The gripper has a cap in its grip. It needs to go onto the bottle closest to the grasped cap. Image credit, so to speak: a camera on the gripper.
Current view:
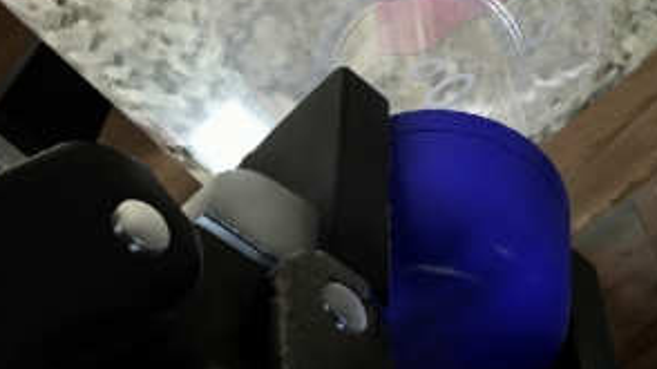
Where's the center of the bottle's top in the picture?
(430, 137)
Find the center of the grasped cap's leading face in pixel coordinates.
(441, 209)
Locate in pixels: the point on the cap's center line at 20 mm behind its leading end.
(429, 336)
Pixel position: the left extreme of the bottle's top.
(333, 154)
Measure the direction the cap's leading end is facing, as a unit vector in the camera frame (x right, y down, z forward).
[0.11, -0.54, 0.83]
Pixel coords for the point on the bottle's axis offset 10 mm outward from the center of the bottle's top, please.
(436, 172)
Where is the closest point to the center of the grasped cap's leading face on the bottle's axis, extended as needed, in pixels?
(437, 179)
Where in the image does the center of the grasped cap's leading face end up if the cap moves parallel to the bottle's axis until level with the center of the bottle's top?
(434, 165)
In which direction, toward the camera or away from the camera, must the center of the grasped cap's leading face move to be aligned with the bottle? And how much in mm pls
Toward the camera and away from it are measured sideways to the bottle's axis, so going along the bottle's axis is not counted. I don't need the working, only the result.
Toward, 4.0 mm
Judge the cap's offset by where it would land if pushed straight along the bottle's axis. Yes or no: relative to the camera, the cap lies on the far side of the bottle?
Yes
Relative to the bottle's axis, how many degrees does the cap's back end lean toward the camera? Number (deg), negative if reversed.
-12
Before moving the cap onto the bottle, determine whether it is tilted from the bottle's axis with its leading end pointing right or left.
Right
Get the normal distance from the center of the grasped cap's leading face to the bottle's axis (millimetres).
4.0 mm
